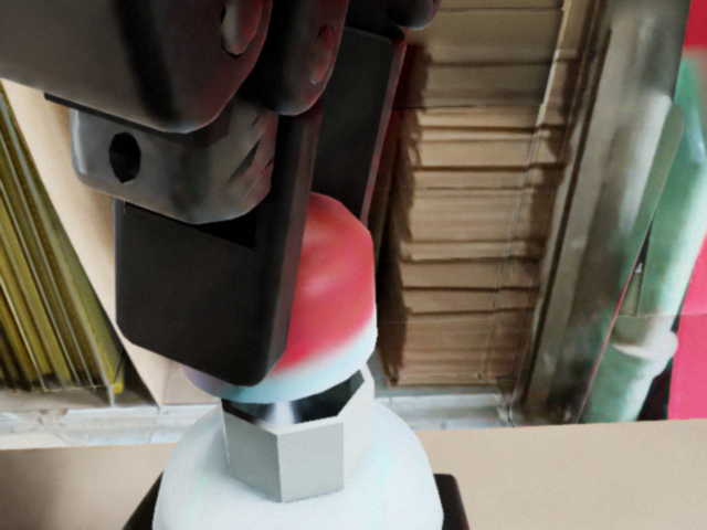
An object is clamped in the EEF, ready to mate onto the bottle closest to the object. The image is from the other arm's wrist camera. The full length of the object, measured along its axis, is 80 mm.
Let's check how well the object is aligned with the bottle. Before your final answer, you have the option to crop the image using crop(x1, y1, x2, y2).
crop(120, 210, 410, 500)
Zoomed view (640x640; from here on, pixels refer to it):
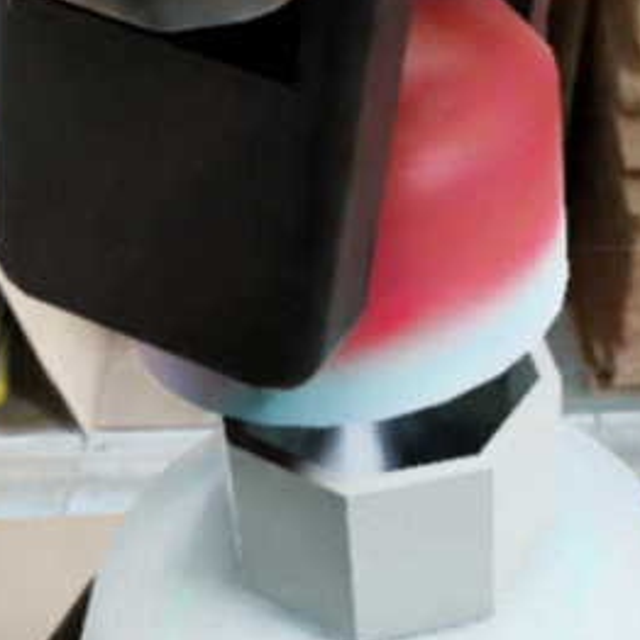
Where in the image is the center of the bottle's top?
[382, 361]
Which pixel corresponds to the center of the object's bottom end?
[351, 286]
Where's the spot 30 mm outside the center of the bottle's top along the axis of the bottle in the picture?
[362, 0]
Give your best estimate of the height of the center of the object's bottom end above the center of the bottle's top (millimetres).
6.4 mm
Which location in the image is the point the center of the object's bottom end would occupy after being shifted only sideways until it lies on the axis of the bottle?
[378, 293]
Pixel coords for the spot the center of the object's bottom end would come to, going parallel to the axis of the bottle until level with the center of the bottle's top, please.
[356, 354]
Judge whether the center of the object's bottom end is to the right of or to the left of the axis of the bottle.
Left
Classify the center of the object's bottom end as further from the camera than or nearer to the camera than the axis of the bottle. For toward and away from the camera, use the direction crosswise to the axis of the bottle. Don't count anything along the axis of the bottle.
Further
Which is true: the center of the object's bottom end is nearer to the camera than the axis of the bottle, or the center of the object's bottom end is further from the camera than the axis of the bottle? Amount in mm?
Further, 1.0 mm
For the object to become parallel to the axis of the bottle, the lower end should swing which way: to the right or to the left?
Left
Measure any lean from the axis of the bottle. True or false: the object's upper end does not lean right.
true
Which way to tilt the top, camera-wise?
Toward the camera.
